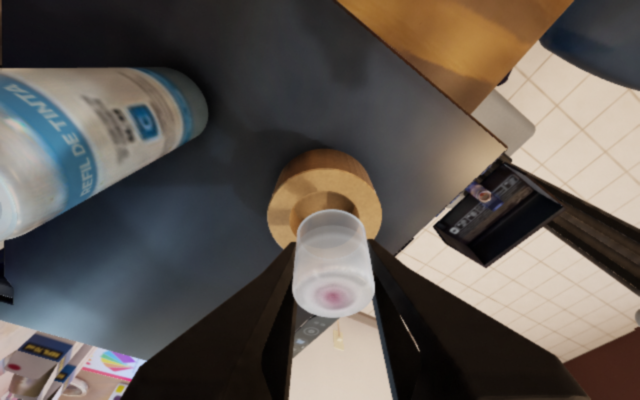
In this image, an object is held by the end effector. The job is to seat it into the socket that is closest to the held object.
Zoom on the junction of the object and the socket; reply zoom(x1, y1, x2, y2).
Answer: zoom(240, 180, 430, 370)
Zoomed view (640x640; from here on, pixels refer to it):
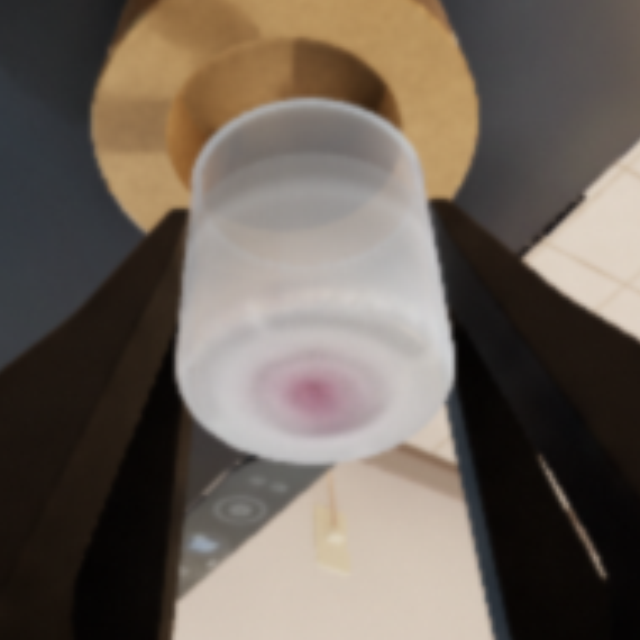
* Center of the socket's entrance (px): (284, 141)
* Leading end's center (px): (307, 191)
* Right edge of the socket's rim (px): (402, 135)
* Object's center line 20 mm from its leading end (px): (311, 293)
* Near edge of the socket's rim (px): (278, 36)
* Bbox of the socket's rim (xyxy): [166, 36, 401, 231]
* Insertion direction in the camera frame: [0.00, -0.50, 0.87]
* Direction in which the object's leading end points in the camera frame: [0.01, -0.55, 0.84]
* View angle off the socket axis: 35 deg
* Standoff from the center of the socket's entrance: 13 mm
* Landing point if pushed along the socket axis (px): (303, 142)
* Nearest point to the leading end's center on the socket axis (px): (285, 189)
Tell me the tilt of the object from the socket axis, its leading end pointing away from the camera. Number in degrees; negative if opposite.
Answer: -3
